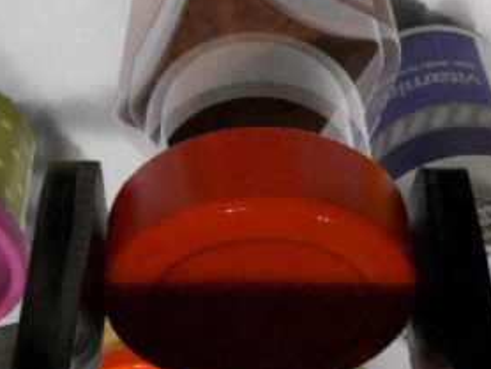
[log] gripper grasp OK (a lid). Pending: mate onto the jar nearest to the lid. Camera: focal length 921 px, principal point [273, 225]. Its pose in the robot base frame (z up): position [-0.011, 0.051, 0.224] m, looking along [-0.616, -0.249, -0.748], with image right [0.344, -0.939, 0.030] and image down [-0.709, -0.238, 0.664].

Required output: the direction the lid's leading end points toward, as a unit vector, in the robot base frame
[0.12, 0.04, -0.99]

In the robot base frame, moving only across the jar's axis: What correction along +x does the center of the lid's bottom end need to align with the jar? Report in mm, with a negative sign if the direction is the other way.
-3

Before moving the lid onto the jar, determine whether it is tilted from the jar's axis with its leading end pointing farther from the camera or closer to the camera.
Closer

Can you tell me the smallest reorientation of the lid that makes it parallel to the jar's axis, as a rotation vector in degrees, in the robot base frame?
[-2, 7, 0]

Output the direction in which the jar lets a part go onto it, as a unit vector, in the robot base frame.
[0.00, 0.00, -1.00]

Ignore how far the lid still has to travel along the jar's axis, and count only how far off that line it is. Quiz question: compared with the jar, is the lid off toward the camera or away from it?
Toward it

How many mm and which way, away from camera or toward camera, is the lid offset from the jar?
3 mm toward the camera.
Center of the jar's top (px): [257, 182]
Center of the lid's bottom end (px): [258, 235]
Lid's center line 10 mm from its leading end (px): [259, 289]
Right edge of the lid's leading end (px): [407, 231]
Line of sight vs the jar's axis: 39°
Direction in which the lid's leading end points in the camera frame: [-0.03, -0.75, 0.66]
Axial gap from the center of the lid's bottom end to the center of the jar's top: 16 mm
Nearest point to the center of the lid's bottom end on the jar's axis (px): [258, 250]
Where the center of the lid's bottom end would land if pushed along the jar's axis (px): [256, 167]
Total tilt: 7°
